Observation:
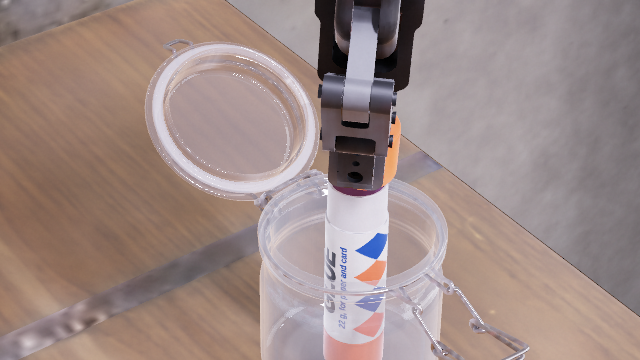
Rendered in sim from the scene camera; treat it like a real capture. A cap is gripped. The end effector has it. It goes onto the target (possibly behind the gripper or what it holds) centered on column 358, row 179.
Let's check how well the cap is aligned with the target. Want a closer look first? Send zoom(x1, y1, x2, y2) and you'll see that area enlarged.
zoom(290, 100, 430, 240)
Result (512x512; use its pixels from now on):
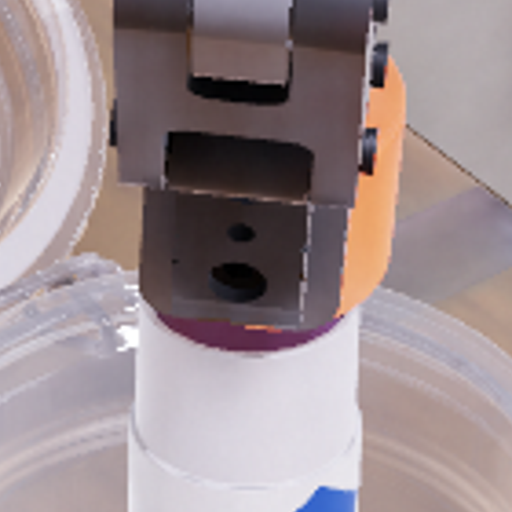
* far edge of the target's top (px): (251, 224)
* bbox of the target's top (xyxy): [139, 224, 359, 356]

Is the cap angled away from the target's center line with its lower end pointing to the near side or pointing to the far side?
far side

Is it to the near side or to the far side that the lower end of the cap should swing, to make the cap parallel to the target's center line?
near side
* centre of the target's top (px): (249, 289)
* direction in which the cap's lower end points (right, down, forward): [-0.05, 0.66, 0.75]
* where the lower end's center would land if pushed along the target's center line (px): (267, 292)
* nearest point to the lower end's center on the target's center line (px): (250, 237)
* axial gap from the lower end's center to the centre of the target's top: 7.4 mm

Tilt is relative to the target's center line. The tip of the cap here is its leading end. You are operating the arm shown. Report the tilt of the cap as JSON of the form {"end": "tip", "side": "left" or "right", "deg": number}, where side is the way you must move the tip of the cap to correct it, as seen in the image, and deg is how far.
{"end": "tip", "side": "right", "deg": 2.8}

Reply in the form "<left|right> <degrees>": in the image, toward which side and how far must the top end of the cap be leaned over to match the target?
left 2.8
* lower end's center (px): (269, 239)
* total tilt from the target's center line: 12.1°
